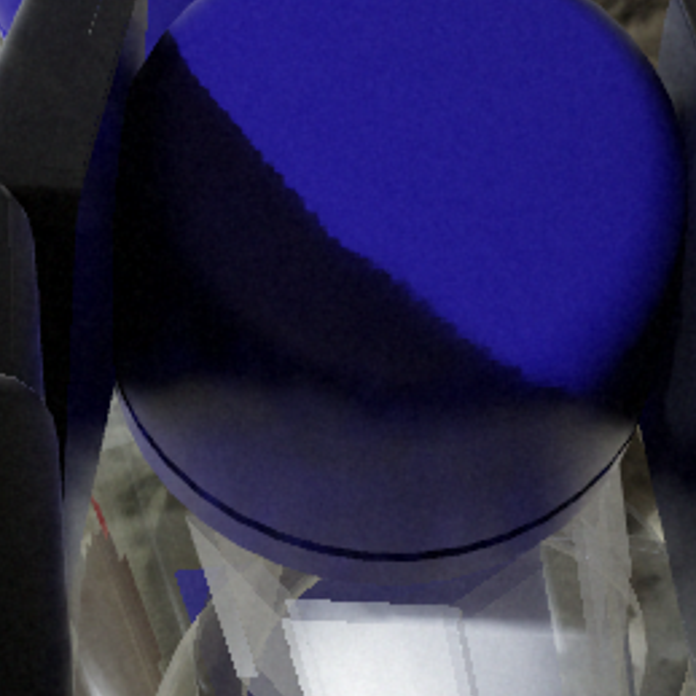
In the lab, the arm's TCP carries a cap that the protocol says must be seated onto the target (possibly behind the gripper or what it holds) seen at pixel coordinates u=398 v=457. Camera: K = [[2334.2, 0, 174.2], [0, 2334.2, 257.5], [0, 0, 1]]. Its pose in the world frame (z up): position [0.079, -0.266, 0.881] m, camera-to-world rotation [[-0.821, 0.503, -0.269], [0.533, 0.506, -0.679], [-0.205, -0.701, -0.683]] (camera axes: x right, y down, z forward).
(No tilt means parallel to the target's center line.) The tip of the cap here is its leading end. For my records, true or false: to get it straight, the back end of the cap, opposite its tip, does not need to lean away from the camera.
False
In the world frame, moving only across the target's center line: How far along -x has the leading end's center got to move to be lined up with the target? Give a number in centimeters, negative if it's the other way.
-0.15
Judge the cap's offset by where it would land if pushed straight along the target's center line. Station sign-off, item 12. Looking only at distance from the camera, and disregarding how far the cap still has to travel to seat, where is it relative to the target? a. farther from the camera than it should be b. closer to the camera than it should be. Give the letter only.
a
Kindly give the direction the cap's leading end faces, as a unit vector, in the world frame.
[0.03, -0.31, -0.95]
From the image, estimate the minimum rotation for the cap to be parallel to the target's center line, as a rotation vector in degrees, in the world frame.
[18, 2, 0]
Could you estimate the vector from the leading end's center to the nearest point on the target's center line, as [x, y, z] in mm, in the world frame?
[1.5, 2.4, 0.0]
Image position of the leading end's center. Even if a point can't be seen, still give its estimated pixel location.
(377, 337)
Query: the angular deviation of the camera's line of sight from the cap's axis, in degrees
30°
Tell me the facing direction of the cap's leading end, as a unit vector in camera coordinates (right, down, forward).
[0.01, 0.52, 0.85]
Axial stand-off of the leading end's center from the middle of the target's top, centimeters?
0.73 cm
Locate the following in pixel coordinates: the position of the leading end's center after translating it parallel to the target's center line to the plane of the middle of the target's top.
(395, 421)
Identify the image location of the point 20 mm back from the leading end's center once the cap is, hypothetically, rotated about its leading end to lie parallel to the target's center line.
(320, 72)
